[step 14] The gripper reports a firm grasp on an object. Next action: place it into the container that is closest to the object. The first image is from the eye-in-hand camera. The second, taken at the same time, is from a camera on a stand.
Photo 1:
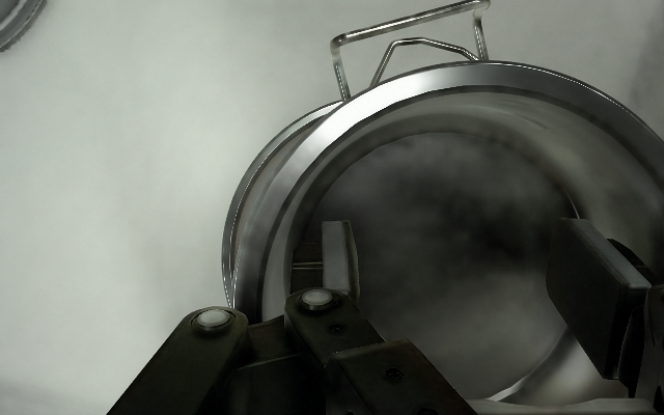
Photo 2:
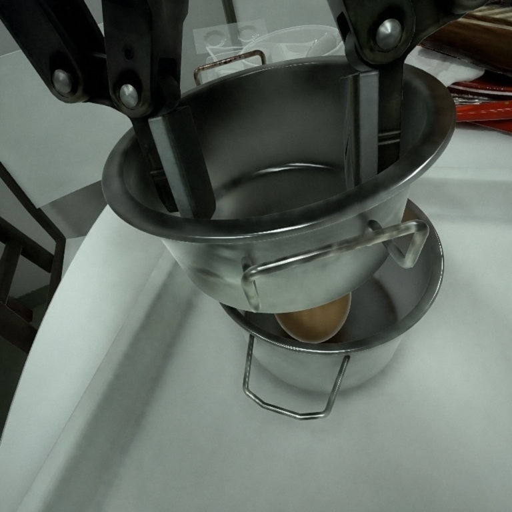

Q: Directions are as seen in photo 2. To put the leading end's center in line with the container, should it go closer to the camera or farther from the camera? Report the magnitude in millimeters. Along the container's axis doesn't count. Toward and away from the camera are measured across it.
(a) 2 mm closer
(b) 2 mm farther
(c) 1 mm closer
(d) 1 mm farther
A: a
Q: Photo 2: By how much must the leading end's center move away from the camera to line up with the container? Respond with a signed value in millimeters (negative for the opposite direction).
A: -2
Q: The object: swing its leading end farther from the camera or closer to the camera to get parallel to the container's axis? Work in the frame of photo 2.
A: Farther
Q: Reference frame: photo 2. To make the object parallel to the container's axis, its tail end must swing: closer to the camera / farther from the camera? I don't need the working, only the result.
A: Closer
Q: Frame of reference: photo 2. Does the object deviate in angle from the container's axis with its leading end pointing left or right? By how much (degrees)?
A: Right, 3°
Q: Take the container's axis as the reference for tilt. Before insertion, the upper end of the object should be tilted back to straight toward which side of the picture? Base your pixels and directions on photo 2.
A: Right
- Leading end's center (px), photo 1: (438, 270)
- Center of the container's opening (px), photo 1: (387, 260)
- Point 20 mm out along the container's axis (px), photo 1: (391, 268)
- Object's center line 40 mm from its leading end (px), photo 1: (473, 305)
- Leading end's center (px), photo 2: (282, 226)
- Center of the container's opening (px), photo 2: (316, 242)
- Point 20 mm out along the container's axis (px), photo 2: (316, 208)
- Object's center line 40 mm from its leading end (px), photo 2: (264, 133)
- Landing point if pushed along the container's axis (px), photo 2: (285, 242)
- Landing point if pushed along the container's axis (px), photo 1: (434, 265)
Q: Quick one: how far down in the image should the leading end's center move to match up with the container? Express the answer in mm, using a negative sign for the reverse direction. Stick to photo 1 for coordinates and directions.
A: -2
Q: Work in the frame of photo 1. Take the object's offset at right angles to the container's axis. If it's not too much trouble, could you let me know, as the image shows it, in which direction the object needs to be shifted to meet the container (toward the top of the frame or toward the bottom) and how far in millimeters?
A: Toward the top of the frame, 2 mm
